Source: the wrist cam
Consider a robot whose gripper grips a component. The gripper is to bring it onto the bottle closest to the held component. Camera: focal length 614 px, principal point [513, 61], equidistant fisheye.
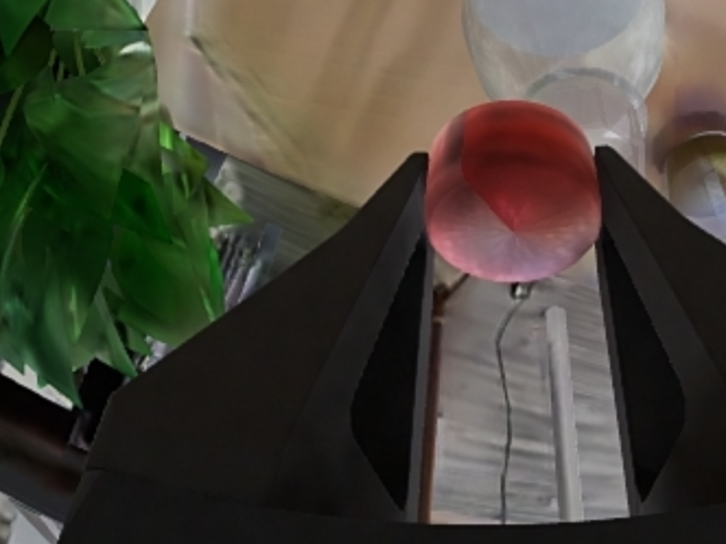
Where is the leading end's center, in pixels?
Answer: [512, 166]
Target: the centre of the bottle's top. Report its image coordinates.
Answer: [584, 171]
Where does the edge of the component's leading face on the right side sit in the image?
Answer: [595, 158]
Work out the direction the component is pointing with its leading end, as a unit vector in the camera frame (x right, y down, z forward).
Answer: [-0.03, -0.54, 0.84]
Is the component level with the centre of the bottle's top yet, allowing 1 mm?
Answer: no
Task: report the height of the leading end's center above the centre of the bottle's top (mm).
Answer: 5
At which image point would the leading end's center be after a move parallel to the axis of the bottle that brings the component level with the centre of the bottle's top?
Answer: [511, 148]
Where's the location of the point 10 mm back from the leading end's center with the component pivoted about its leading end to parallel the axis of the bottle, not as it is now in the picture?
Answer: [512, 203]
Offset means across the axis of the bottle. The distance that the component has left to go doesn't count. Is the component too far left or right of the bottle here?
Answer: left
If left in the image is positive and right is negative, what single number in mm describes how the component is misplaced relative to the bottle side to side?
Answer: +15 mm
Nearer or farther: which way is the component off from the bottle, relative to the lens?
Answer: Nearer
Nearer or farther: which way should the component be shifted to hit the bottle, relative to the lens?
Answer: Farther
